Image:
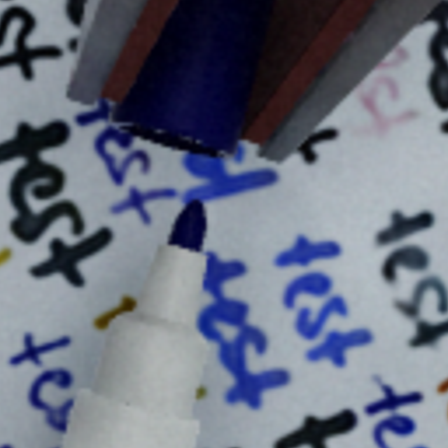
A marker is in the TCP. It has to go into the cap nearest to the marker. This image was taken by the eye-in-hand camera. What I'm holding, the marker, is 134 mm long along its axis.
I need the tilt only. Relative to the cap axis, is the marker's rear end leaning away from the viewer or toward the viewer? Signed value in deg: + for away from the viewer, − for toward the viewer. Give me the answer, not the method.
-2
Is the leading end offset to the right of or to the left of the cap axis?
Right
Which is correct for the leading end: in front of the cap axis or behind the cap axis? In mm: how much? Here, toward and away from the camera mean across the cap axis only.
Unclear from this view: probably between 9 mm in front and 7 mm behind. I'd look again from closer, or from another side.
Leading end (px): (198, 198)
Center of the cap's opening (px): (171, 141)
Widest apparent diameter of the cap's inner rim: 110 px
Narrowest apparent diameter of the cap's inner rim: 12 px
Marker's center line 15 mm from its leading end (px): (165, 313)
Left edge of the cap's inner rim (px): (117, 126)
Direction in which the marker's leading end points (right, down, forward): [0.27, -0.96, 0.05]
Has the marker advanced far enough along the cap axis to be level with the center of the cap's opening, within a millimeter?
No
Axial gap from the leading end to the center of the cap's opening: 6 mm
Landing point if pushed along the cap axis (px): (210, 153)
